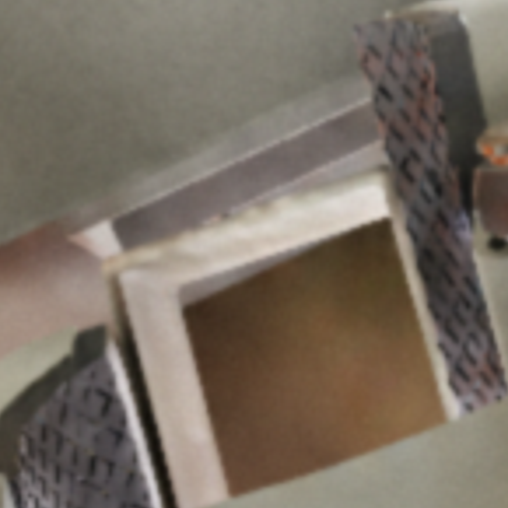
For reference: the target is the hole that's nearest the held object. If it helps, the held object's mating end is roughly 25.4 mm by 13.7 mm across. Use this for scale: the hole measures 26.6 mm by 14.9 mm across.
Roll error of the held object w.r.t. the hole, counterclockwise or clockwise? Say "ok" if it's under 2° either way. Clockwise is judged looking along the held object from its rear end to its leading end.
counterclockwise
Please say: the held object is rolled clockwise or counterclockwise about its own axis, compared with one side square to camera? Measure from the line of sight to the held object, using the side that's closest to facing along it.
counterclockwise
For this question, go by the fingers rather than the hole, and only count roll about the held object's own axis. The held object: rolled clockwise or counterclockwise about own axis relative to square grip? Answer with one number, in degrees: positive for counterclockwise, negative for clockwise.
+10
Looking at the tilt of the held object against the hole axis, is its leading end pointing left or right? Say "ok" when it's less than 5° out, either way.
right
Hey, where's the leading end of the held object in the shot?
(267, 222)
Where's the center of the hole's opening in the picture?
(249, 179)
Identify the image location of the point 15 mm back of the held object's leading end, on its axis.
(316, 395)
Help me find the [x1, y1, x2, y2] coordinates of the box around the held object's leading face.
[98, 160, 426, 277]
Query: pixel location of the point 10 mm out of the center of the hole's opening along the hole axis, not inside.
(297, 287)
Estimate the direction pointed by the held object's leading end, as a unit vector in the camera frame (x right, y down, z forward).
[-0.28, -0.94, 0.17]
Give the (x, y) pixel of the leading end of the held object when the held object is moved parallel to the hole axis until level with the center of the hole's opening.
(248, 179)
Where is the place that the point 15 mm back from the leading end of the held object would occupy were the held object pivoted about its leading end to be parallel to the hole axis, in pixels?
(340, 386)
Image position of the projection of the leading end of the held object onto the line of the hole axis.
(268, 222)
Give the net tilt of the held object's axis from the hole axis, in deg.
8
